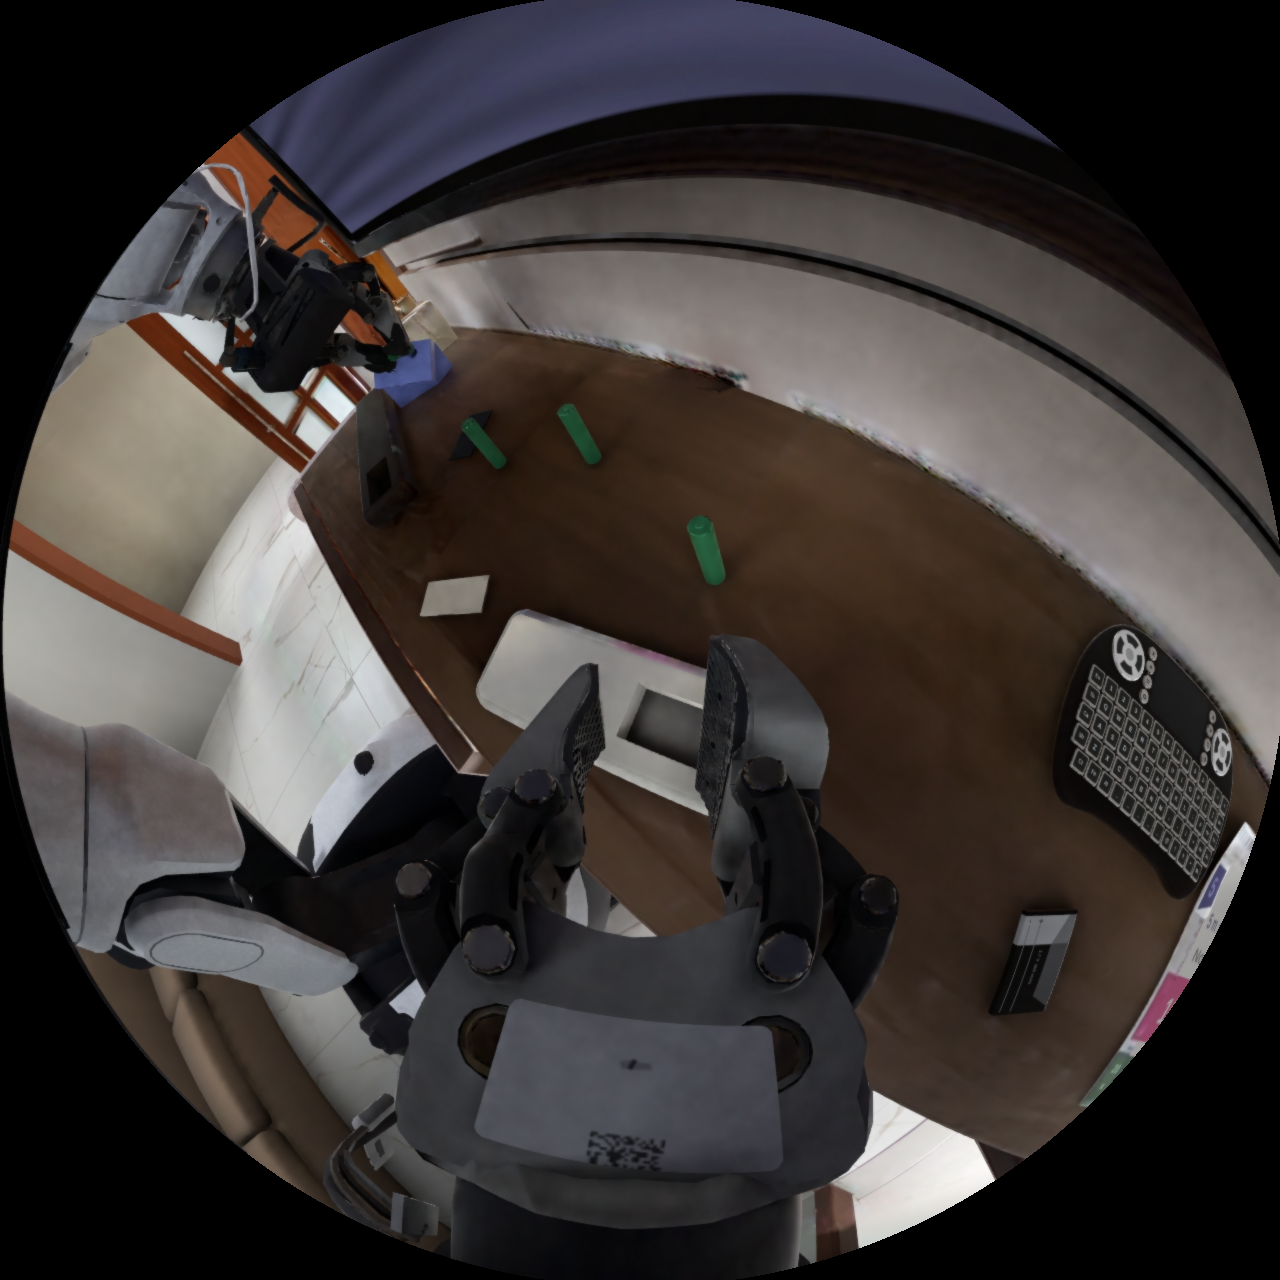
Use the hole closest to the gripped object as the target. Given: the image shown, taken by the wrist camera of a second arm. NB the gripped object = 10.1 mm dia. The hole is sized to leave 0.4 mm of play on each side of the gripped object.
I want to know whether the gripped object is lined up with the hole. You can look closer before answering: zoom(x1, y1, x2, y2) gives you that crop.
zoom(370, 300, 470, 400)
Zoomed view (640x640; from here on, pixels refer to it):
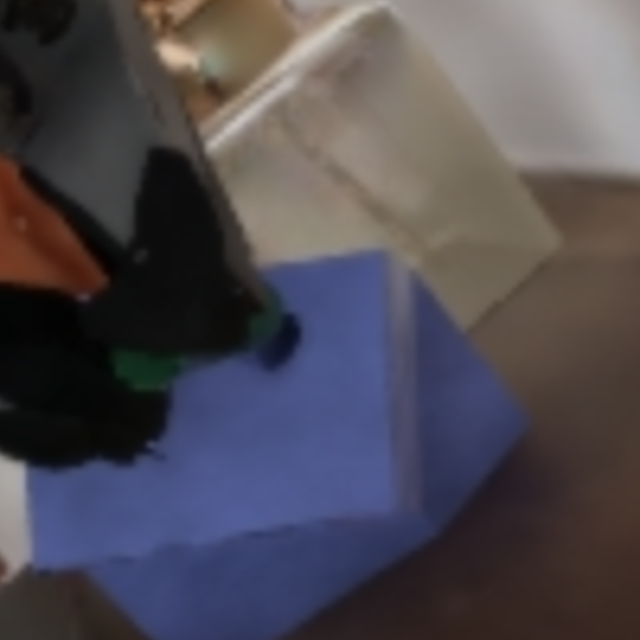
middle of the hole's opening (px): [264, 337]
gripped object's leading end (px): [251, 313]
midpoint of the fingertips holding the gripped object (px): [215, 350]
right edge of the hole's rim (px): [301, 330]
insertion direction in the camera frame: [-0.32, -0.54, 0.78]
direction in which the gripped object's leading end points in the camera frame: [-0.16, -0.67, 0.72]
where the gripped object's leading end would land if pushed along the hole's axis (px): [280, 324]
